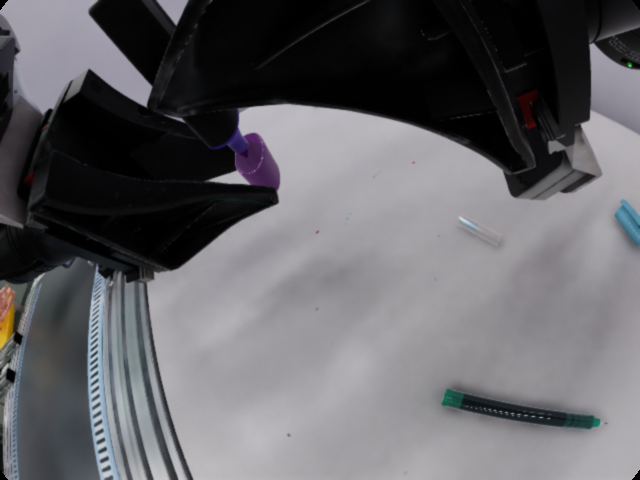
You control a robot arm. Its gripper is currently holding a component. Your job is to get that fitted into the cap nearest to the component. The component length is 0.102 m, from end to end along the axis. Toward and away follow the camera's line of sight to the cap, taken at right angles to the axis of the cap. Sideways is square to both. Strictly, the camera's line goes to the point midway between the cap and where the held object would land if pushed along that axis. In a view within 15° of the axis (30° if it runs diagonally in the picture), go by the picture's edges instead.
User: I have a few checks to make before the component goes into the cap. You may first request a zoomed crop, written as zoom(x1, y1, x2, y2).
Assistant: zoom(180, 80, 290, 190)
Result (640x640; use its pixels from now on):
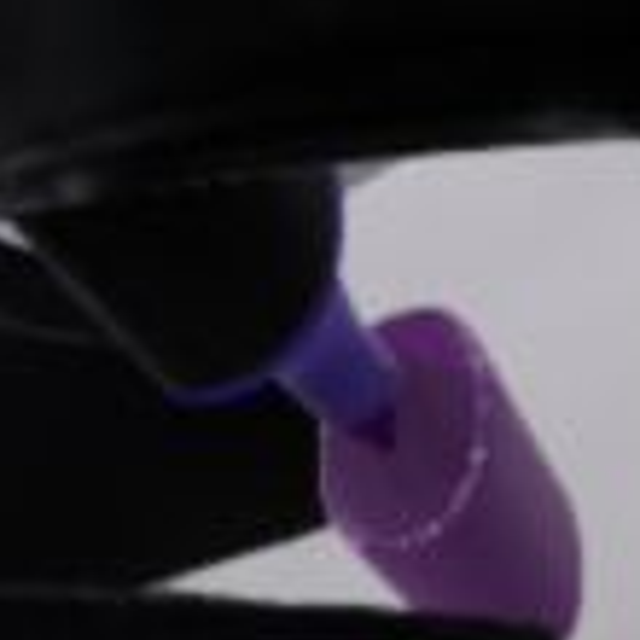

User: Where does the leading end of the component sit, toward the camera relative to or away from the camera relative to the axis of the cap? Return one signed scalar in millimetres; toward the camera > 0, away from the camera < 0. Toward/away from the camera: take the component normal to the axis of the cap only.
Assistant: 2.8

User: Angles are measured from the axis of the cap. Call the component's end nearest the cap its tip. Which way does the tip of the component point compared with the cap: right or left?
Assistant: Right

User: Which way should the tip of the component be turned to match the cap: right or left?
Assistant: Left
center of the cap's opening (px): [401, 421]
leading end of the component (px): [390, 432]
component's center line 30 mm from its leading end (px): [218, 225]
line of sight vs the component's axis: 43°
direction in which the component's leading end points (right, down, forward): [0.21, 0.26, 0.94]
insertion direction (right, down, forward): [0.17, 0.27, 0.95]
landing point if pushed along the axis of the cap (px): [402, 449]
